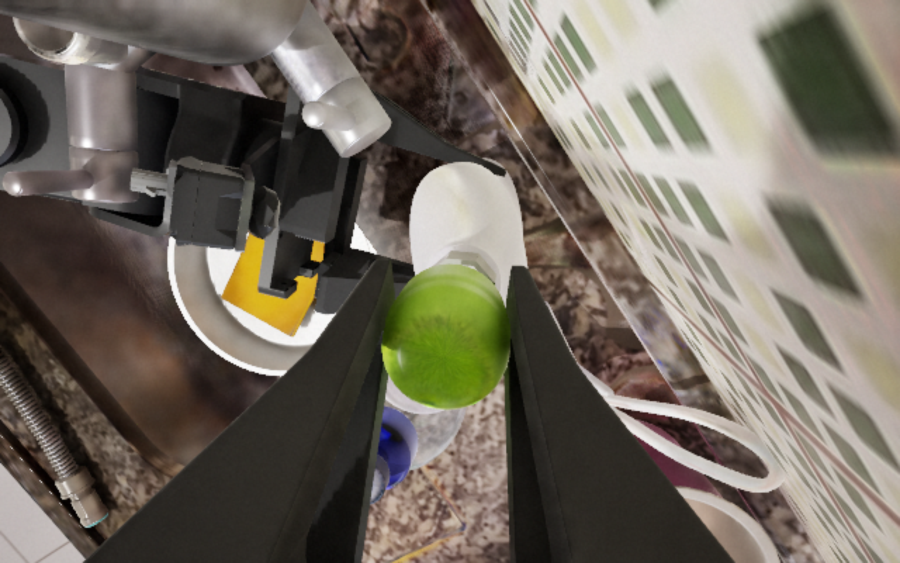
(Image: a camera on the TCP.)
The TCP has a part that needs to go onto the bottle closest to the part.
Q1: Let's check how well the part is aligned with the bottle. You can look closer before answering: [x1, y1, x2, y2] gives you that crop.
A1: [360, 250, 530, 420]
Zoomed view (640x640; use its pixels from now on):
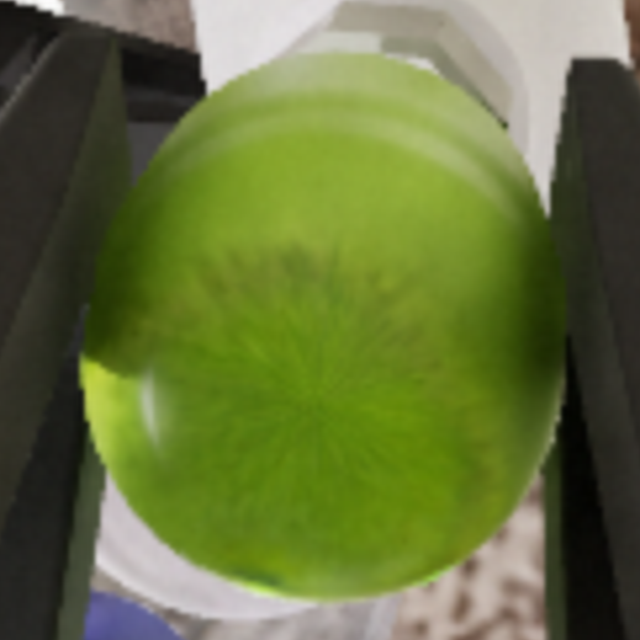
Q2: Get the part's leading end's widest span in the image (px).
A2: 420
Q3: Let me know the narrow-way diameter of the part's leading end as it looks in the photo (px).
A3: 409
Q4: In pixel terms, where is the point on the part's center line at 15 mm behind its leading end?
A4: (328, 326)
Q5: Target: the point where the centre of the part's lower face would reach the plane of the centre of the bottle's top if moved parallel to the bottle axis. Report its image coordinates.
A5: (374, 163)
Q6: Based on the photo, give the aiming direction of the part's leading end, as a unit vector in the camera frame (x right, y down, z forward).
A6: [0.04, -0.18, 0.98]
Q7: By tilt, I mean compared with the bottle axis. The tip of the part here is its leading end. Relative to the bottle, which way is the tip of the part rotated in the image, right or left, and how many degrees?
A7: Left, 3 degrees
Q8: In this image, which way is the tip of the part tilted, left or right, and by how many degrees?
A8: Left, 3 degrees
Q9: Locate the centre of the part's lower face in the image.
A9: (339, 258)
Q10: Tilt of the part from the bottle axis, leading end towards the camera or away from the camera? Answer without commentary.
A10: Away
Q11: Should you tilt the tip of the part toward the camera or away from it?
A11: toward
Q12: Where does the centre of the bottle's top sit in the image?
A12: (369, 167)
